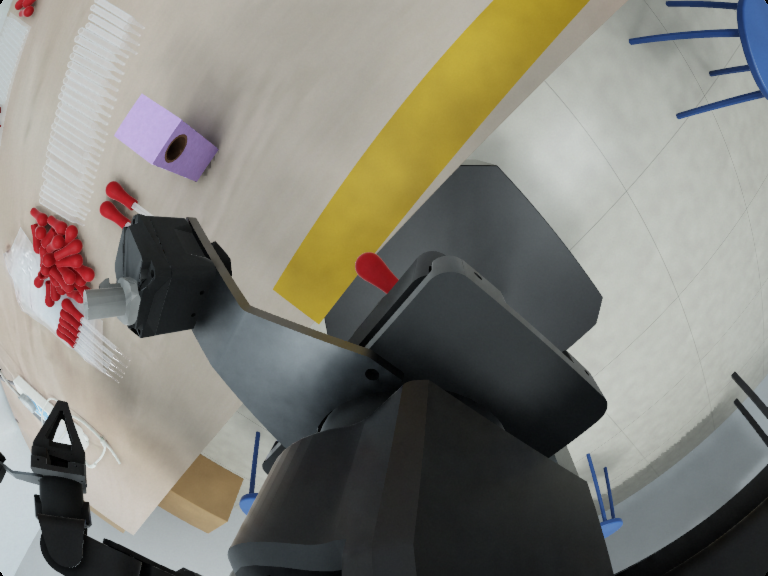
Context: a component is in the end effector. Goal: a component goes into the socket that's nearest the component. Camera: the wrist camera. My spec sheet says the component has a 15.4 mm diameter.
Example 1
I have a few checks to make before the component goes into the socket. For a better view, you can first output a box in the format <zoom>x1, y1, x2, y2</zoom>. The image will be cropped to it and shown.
<zoom>100, 40, 420, 360</zoom>
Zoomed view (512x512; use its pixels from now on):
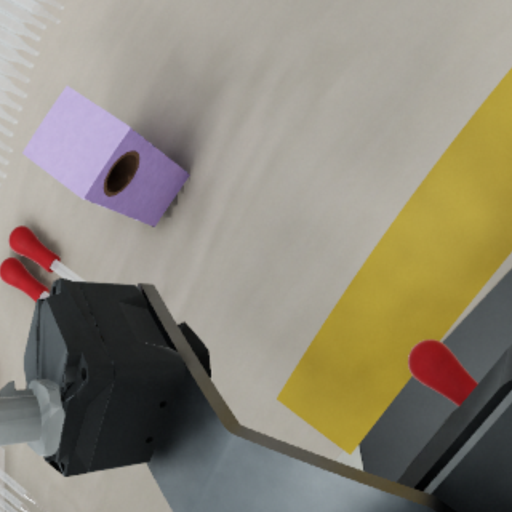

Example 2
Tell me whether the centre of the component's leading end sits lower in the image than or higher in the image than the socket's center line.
Higher

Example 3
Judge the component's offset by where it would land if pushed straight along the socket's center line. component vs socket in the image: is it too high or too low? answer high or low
high

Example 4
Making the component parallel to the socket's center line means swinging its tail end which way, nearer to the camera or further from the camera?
Further

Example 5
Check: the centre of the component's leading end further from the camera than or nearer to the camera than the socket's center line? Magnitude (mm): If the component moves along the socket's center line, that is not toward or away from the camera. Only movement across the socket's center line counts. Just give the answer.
0.6 mm nearer

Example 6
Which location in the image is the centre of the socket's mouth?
(121, 173)

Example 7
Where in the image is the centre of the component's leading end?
(413, 347)

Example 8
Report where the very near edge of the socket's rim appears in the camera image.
(112, 168)

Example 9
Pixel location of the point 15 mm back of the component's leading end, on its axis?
(446, 375)

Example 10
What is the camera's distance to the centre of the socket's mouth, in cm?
21.2 cm

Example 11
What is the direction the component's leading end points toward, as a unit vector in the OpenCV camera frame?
[-0.75, -0.65, 0.08]

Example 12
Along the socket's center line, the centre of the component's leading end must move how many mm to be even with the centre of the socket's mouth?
128.0 mm

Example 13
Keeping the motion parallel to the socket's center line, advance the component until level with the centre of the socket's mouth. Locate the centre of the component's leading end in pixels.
(135, 153)

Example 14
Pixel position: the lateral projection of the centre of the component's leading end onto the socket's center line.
(399, 367)
